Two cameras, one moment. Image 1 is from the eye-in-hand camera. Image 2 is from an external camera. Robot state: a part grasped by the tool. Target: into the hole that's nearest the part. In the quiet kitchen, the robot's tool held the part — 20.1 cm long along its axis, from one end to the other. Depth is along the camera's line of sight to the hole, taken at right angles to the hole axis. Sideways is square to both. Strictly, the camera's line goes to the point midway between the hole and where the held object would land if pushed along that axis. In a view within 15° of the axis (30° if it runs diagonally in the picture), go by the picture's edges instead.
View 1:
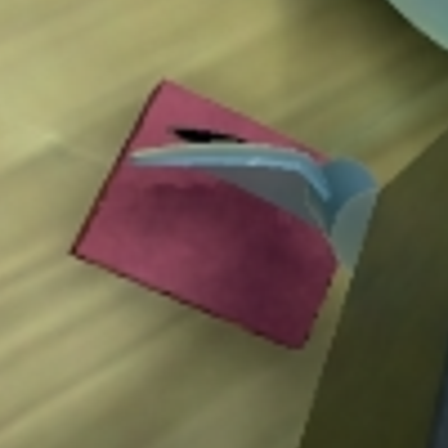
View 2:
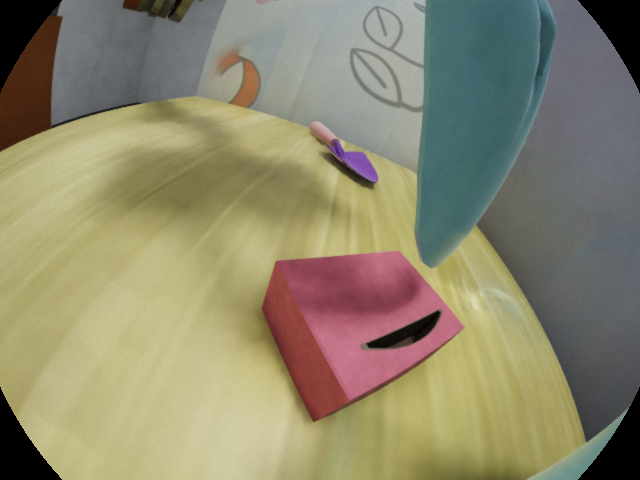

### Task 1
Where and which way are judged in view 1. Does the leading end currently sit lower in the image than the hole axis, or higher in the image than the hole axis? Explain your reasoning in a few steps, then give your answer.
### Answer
Leading end at (245, 186), hole at (250, 157)
Gap along the axis ≈ 20.1 mm
Pushed straight in, it lands at (228, 191)
Its miss has a component of 35.4 px down in the image
Scale that way ≈ 3.92 px/mm
Offset = 35.4 / 3.92 = 9.0 mm
Final answer: Lower

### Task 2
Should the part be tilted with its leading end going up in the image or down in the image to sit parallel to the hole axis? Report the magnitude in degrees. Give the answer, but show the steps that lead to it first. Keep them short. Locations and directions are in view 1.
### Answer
Leading end at (245, 186)
50 mm back along its center line: (298, 191)
If it were straight, that would be at (296, 171)
The difference has a component of 19.7 px down in the image
At about 5.02 px/mm, that's 19.7 / 5.02 = 3.9 mm
Its back end leans asin(3.9 / 50) = 4° that way, so its leading end points up in the image
Final answer: 4° down
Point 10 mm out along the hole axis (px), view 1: (258, 153)
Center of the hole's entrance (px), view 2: (414, 332)
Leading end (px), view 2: (433, 266)
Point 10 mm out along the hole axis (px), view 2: (433, 313)
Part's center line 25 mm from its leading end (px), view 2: (475, 193)
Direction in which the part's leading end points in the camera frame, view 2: [-0.27, 0.81, 0.52]
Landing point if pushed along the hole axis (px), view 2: (399, 307)
